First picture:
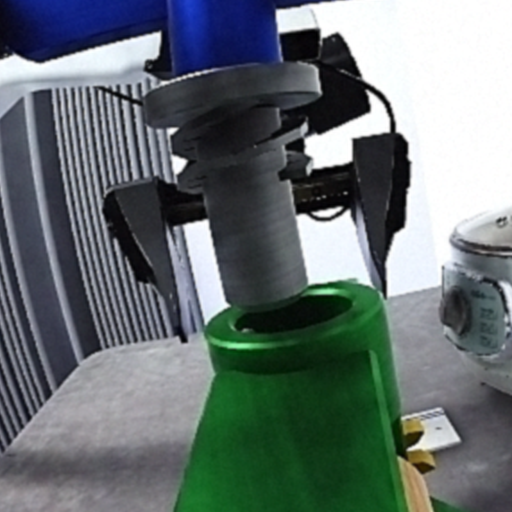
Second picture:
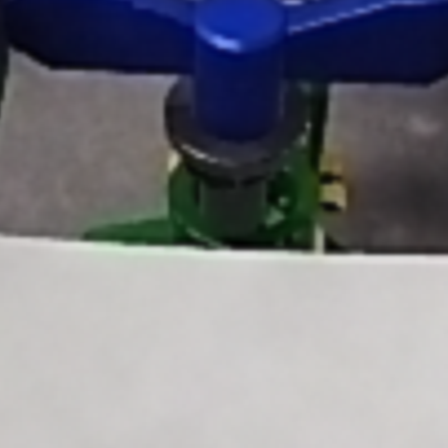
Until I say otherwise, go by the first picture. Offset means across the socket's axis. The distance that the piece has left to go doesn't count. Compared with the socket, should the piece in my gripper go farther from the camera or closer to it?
It should go farther from the camera.
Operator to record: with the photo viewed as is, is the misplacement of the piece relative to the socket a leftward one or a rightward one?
Leftward
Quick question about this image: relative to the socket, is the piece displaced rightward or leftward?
It's displaced leftward.
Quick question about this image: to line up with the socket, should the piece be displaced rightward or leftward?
It should be displaced rightward.
